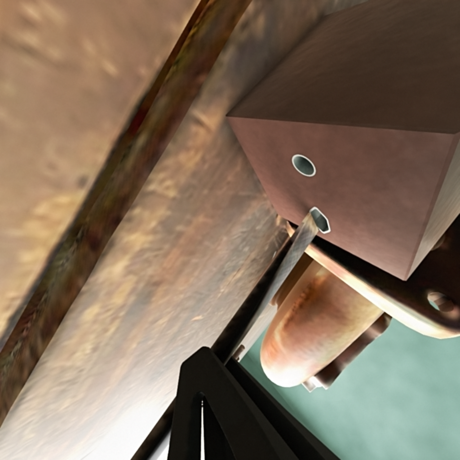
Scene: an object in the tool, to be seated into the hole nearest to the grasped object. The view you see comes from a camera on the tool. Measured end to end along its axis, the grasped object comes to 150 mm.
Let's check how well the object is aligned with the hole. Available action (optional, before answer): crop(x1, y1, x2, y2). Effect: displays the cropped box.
crop(230, 190, 370, 330)
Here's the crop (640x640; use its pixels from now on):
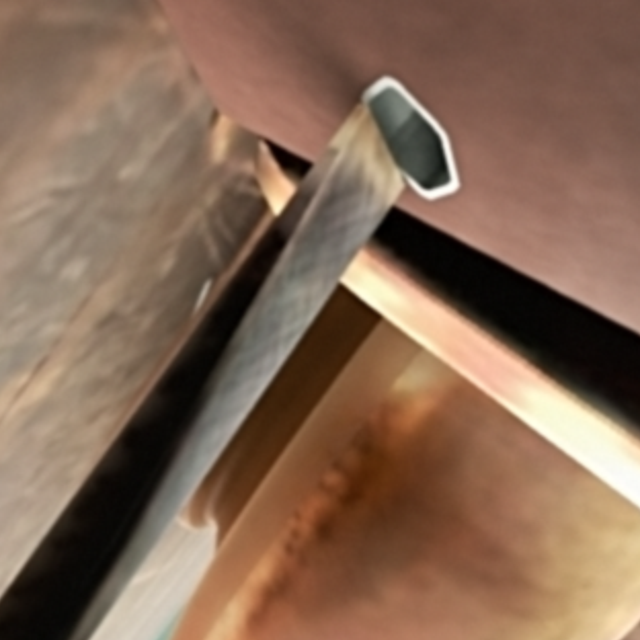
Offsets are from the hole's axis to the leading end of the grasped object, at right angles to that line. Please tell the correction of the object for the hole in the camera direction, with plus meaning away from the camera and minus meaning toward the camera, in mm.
-3 mm
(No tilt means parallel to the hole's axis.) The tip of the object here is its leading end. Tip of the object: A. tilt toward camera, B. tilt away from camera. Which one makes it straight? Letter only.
B
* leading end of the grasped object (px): (383, 146)
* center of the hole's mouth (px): (410, 142)
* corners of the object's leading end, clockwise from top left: (355, 101), (368, 106), (407, 187), (395, 182)
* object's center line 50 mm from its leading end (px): (99, 543)
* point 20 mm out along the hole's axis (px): (281, 289)
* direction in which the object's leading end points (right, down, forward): [0.60, -0.79, 0.09]
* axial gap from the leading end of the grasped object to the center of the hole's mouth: 1 mm
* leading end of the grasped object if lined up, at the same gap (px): (404, 148)
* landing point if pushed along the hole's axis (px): (388, 140)
